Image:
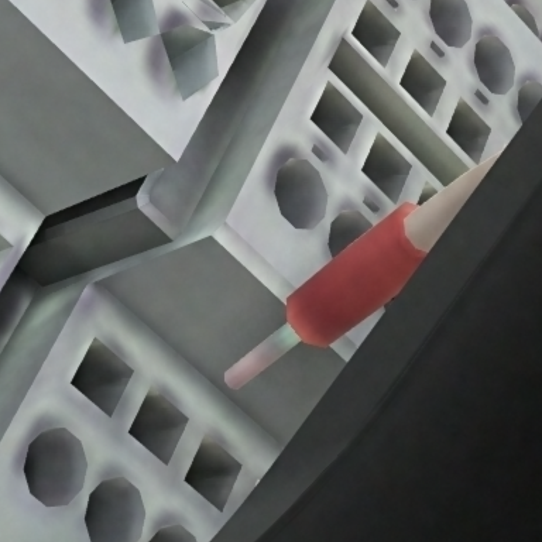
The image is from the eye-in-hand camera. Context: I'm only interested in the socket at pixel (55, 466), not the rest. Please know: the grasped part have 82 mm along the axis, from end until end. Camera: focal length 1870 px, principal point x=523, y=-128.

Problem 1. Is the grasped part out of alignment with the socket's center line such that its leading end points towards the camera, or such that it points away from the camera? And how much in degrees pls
Away, 3°

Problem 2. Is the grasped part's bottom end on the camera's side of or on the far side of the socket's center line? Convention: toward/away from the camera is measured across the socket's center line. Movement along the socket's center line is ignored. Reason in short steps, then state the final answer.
Leading end at x=232, y=379, socket at x=55, y=466
Gap along the axis ≈ 9.9 mm
Pushed straight in, it lands at x=123, y=411
Its miss has a component of 78.6 px away from the camera
Scale that way ≈ 13.62 px/mm
Offset = 78.6 / 13.62 = 5.8 mm
So: Far side

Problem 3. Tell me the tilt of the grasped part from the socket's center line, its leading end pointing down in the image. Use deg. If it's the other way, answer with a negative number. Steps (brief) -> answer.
Leading end at x=232, y=379
20 mm back along its center line: x=442, y=220
If it were straight, that would be at x=488, y=305
The difference has a component of 94.5 px up in the image
At about 19.41 px/mm, that's 94.5 / 19.41 = 4.9 mm
Its rear end leans asin(4.9 / 20) = 14° that way, so its leading end points down in the image
So: 14
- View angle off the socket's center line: 38°
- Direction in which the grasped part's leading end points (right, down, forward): [-0.64, 0.56, 0.53]
